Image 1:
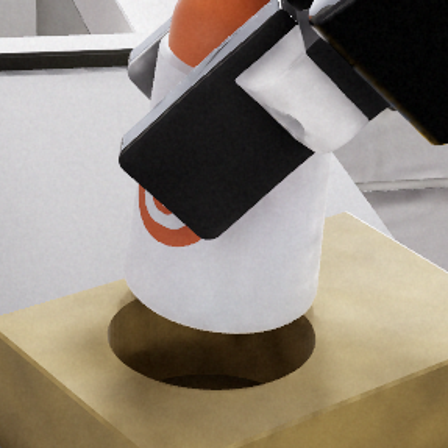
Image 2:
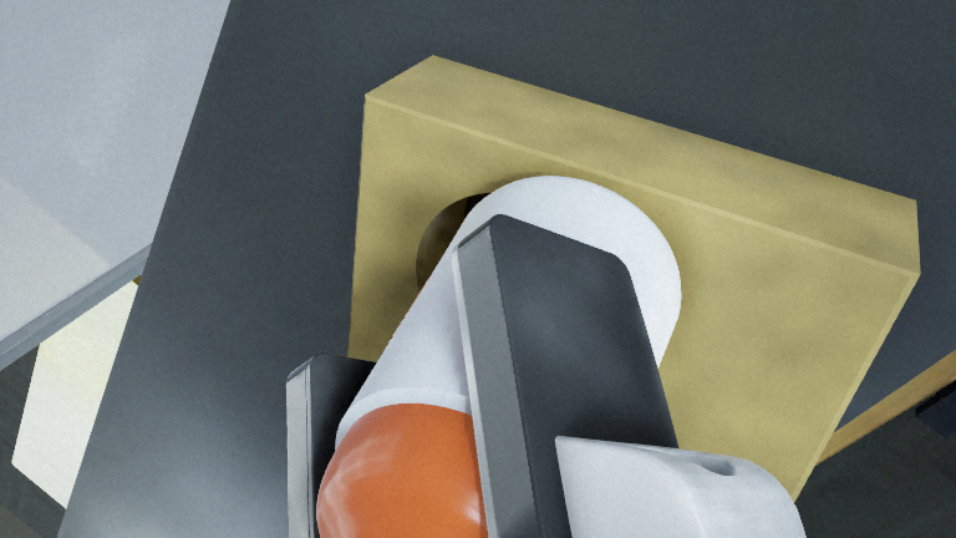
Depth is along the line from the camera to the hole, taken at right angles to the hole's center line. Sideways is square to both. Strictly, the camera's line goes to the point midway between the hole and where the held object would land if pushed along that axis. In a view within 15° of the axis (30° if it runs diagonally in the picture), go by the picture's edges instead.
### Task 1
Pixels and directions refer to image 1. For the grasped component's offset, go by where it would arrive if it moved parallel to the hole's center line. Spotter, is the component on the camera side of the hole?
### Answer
No
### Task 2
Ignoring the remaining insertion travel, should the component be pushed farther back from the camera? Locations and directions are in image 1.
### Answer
No.
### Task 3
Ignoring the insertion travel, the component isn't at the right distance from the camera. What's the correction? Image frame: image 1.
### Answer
Bring it closer to the camera.
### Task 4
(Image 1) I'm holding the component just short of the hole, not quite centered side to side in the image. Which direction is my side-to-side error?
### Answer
Rightward.
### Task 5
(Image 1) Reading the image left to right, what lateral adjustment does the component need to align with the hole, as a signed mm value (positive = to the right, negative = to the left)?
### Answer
-1 mm
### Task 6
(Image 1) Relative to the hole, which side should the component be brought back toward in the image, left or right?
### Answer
Left
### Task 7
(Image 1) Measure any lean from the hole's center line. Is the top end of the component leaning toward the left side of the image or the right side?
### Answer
Right side
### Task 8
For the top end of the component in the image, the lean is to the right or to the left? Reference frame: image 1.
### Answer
right
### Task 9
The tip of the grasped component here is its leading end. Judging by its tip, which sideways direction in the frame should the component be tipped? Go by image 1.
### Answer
Right
